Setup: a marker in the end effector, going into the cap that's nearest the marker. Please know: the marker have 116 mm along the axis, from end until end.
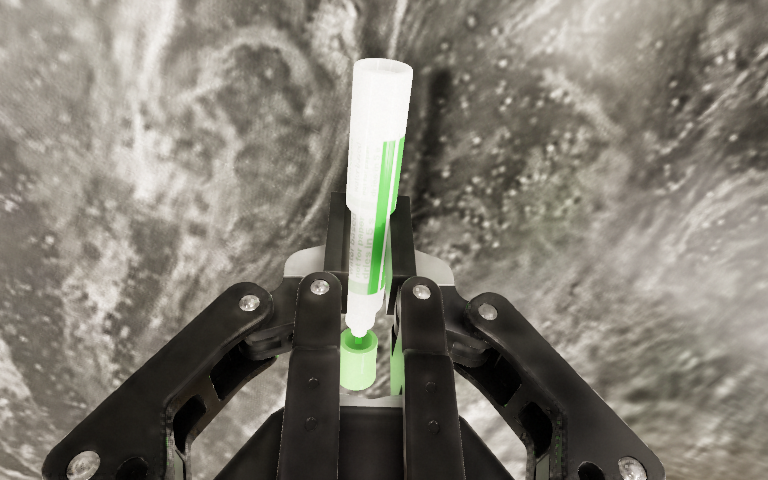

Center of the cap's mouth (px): [358, 339]
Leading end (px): [358, 341]
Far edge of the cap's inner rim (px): [359, 329]
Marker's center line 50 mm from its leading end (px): [366, 250]
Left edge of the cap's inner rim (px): [343, 338]
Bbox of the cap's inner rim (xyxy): [344, 329, 372, 350]
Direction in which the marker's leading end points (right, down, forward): [-0.10, 0.80, 0.59]
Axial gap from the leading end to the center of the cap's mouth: 1 mm
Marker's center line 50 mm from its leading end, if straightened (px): [365, 243]
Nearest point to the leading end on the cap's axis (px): [358, 337]

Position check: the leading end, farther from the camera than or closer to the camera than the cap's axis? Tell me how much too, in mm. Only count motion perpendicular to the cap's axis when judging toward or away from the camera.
Closer, 3 mm

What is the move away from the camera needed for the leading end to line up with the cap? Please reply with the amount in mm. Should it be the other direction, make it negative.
3

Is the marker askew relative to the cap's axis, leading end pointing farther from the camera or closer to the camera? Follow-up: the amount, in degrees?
Farther, 5 degrees

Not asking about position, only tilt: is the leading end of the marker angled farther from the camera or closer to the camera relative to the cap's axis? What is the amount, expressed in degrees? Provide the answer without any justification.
Farther, 5 degrees

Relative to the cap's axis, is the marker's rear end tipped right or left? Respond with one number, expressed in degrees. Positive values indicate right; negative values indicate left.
1

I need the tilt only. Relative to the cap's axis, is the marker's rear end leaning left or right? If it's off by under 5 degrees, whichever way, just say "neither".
neither
